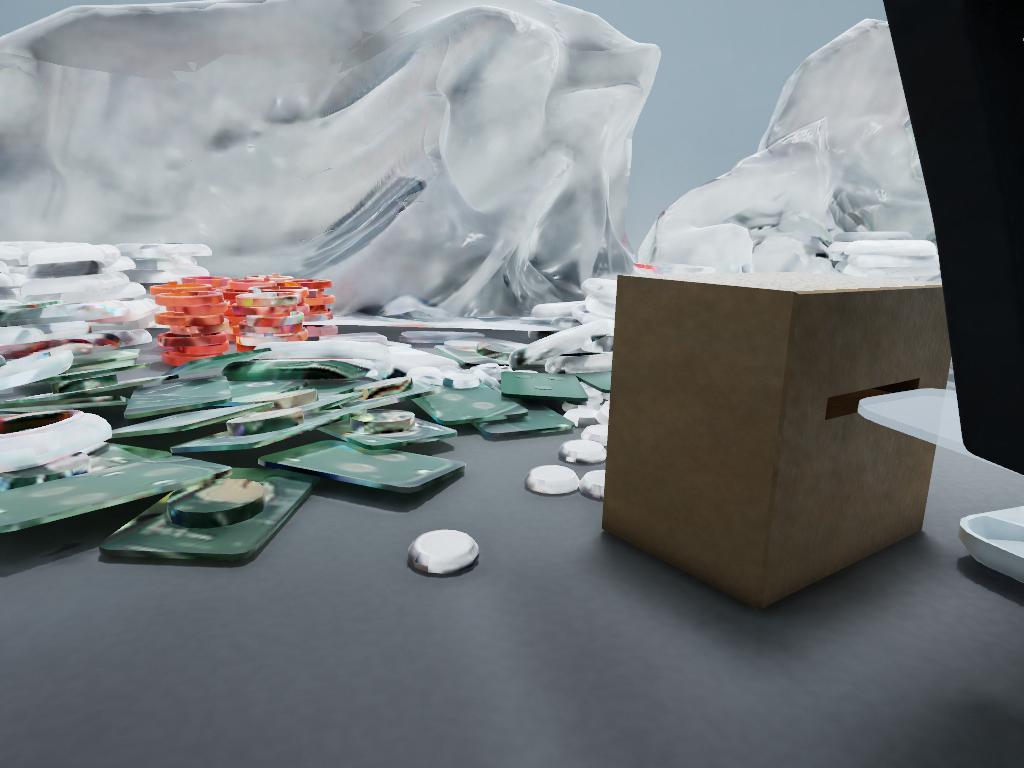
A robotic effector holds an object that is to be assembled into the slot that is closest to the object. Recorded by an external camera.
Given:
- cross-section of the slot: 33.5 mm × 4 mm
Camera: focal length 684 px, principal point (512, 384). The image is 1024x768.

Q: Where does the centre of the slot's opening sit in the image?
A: (875, 397)
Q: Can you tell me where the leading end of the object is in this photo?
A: (893, 396)
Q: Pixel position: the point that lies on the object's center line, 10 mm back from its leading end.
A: (948, 414)
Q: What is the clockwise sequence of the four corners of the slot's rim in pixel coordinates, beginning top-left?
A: (827, 397), (919, 377), (916, 397), (824, 420)
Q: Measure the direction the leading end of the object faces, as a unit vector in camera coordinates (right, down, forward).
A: [-0.50, -0.29, 0.82]
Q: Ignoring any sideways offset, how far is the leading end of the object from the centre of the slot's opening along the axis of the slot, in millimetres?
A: 1.5 mm
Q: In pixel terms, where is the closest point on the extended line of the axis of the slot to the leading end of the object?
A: (884, 399)
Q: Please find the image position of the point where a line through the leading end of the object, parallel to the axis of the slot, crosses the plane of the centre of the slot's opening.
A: (884, 395)
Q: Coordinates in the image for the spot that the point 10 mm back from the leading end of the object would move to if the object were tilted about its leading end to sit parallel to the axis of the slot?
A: (952, 408)
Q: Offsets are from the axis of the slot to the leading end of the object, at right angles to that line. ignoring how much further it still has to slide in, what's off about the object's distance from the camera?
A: it's too far
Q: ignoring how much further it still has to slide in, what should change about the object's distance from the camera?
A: make it closer
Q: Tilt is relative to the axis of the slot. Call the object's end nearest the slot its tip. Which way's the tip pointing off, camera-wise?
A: Away from the camera.
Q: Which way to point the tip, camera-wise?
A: Toward the camera.
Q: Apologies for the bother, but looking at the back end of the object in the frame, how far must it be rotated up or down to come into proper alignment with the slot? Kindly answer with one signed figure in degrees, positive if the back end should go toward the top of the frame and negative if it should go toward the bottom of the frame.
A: +6°
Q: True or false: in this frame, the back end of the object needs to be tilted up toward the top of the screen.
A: True
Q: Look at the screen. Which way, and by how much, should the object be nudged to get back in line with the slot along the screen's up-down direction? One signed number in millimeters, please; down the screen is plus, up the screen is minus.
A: +0.7 mm
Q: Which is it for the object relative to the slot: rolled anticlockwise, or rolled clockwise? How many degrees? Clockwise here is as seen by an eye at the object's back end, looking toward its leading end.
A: anticlockwise, 1°
